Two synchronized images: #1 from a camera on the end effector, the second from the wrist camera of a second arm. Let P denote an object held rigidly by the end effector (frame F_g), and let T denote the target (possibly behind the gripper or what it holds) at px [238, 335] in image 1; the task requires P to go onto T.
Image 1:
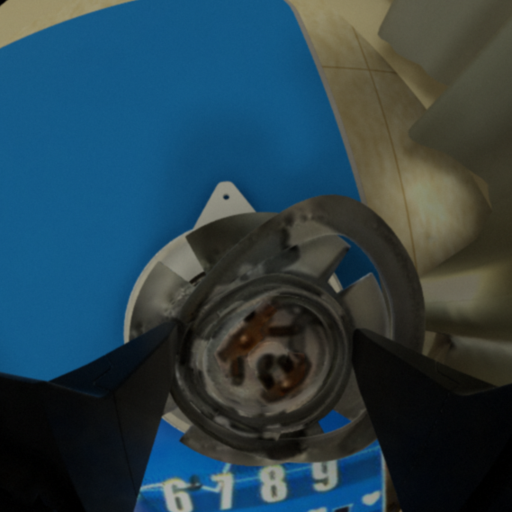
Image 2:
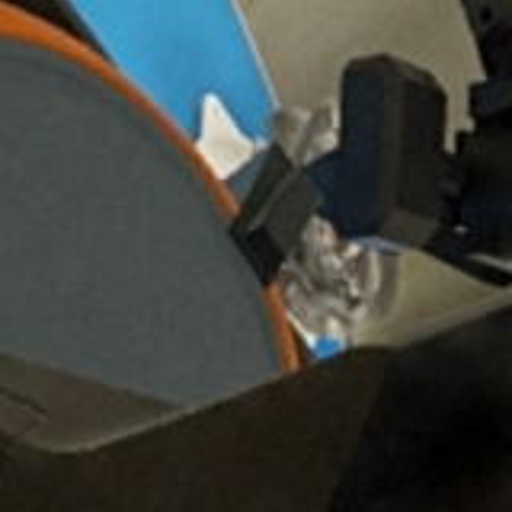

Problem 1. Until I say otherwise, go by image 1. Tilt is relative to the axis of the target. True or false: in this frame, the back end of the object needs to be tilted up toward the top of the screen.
True
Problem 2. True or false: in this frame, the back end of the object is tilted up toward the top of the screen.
False
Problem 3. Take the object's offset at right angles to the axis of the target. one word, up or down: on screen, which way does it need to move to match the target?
up
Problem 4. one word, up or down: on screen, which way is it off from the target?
down
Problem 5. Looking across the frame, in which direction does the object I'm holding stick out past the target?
To the right.
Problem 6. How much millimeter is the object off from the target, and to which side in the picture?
8.7 mm to the right
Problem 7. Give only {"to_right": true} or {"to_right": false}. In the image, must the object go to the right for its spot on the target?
{"to_right": false}
